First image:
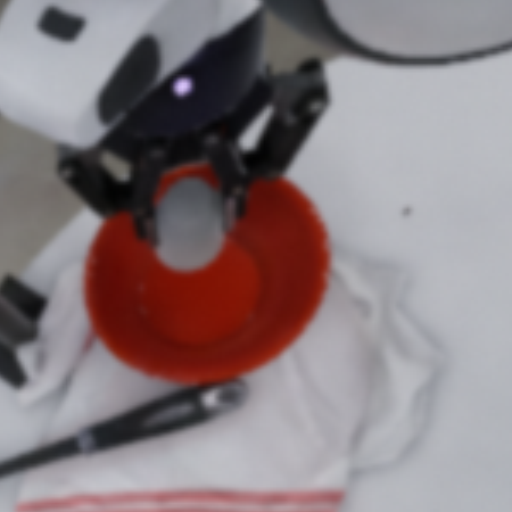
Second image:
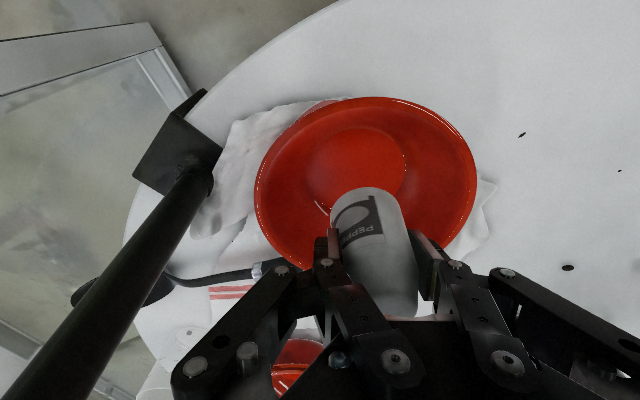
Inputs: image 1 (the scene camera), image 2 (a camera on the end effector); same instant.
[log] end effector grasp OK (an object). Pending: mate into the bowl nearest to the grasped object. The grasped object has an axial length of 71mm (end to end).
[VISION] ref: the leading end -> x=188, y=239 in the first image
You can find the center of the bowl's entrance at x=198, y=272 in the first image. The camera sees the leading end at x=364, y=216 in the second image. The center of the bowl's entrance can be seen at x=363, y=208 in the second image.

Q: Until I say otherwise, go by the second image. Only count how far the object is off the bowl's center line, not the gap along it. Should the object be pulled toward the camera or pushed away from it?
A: pushed
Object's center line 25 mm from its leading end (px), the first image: x=188, y=226
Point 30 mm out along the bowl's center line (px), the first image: x=197, y=260
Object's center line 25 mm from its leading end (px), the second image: x=370, y=243
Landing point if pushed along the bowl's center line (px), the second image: x=359, y=191
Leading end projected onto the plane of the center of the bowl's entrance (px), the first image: x=189, y=252

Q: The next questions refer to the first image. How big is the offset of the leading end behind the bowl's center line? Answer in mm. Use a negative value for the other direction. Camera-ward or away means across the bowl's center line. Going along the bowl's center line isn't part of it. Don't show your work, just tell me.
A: +15.4

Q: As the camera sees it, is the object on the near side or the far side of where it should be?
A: the far side
